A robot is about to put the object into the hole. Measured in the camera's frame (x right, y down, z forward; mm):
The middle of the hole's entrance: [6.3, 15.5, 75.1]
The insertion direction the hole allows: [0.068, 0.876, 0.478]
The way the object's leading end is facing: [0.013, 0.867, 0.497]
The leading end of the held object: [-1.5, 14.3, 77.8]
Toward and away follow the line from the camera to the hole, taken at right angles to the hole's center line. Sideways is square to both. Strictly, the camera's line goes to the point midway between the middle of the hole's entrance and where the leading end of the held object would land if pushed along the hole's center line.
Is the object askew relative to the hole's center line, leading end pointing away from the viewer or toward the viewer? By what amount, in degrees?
1° away
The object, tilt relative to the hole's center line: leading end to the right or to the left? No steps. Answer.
Left
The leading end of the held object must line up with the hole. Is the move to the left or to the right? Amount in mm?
7.7 mm right
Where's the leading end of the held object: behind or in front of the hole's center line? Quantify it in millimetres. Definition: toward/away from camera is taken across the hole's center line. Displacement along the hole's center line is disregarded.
3.1 mm behind
